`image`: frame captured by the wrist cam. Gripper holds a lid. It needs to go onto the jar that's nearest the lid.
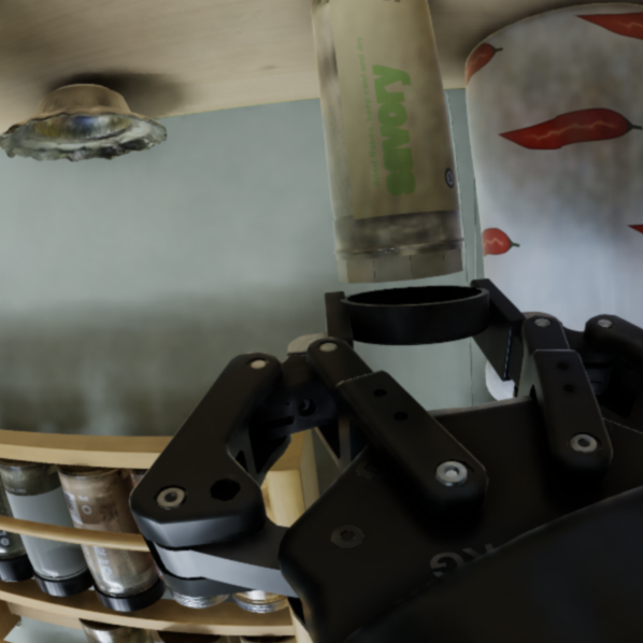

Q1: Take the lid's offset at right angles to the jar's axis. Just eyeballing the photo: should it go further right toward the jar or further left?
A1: It should go further left.
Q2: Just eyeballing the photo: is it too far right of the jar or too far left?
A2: It's too far right.
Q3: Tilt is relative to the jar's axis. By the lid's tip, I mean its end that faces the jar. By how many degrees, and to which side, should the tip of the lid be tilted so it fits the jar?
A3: 2° to the left
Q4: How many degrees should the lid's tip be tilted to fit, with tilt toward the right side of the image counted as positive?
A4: -2°
